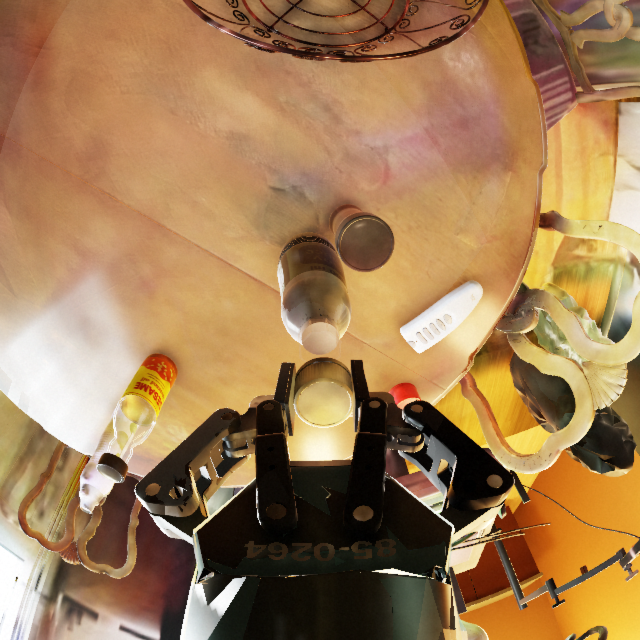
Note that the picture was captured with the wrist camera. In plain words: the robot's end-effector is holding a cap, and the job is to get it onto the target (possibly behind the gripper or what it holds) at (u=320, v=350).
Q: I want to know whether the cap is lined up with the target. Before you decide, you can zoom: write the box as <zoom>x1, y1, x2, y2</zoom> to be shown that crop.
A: <zoom>260, 310, 400, 450</zoom>
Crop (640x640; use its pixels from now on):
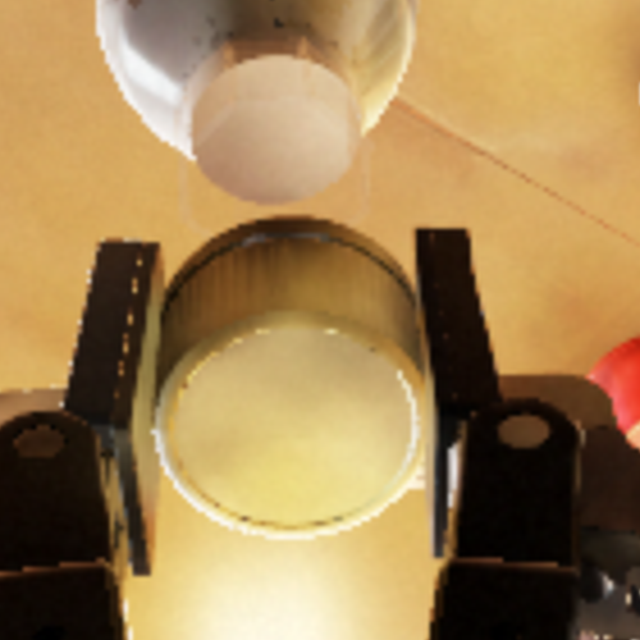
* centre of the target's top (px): (274, 184)
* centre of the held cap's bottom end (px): (289, 335)
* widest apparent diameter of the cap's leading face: 264 px
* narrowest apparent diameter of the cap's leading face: 227 px
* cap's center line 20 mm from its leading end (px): (293, 430)
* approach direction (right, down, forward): [-0.07, -0.46, 0.88]
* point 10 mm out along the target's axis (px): (280, 226)
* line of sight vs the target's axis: 33°
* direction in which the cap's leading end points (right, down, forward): [-0.01, -0.36, 0.93]
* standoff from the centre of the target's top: 23.4 mm
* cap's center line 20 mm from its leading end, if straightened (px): (303, 445)
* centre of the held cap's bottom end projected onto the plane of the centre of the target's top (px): (276, 228)

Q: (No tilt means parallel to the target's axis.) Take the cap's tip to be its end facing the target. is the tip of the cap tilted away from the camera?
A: yes

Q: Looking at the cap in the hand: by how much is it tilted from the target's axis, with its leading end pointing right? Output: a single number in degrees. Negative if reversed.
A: 3

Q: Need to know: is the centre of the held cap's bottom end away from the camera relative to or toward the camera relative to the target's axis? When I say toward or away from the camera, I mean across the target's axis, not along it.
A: away

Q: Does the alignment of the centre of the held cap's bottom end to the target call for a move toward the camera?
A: yes
